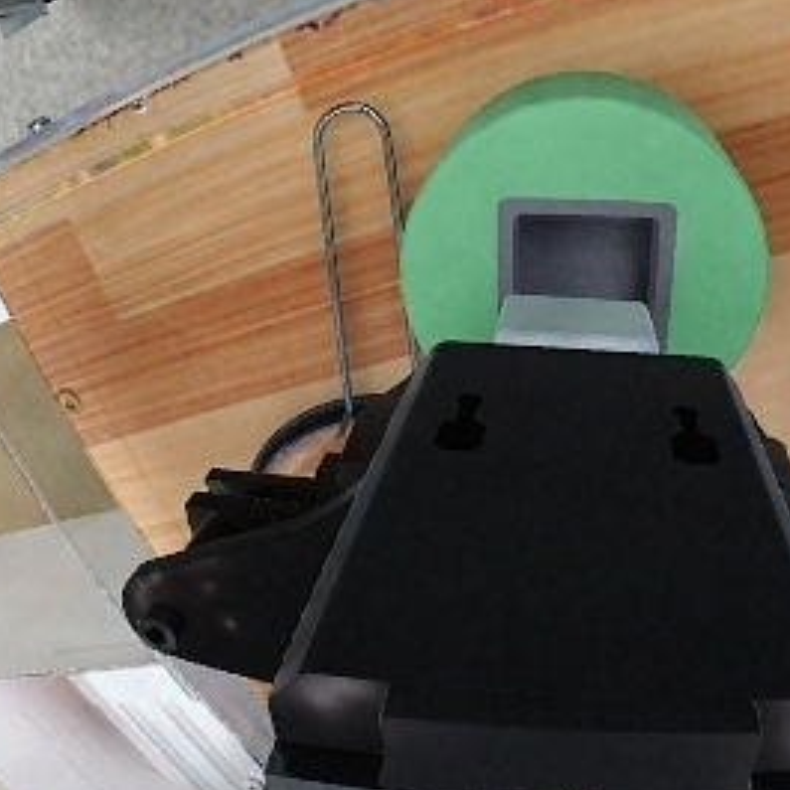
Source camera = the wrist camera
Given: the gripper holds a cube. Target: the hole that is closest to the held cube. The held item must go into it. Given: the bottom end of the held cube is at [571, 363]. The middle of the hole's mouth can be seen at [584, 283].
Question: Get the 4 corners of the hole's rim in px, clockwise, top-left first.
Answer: [512, 213], [661, 218], [651, 349], [512, 344]
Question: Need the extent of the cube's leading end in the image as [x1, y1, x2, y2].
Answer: [499, 291, 647, 432]
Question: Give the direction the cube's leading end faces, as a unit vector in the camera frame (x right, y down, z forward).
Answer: [0.00, -0.31, 0.95]
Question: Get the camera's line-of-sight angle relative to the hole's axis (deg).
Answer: 23 deg
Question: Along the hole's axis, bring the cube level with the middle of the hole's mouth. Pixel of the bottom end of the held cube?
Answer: [572, 337]
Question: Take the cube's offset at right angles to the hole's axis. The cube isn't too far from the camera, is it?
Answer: Yes, it is.
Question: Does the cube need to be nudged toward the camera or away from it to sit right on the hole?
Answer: Toward it
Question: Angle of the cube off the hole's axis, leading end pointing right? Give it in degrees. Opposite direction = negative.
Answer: 0
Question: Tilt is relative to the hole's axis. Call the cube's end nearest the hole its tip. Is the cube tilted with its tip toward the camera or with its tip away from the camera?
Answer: It's tilted 10° with its tip away from the camera.
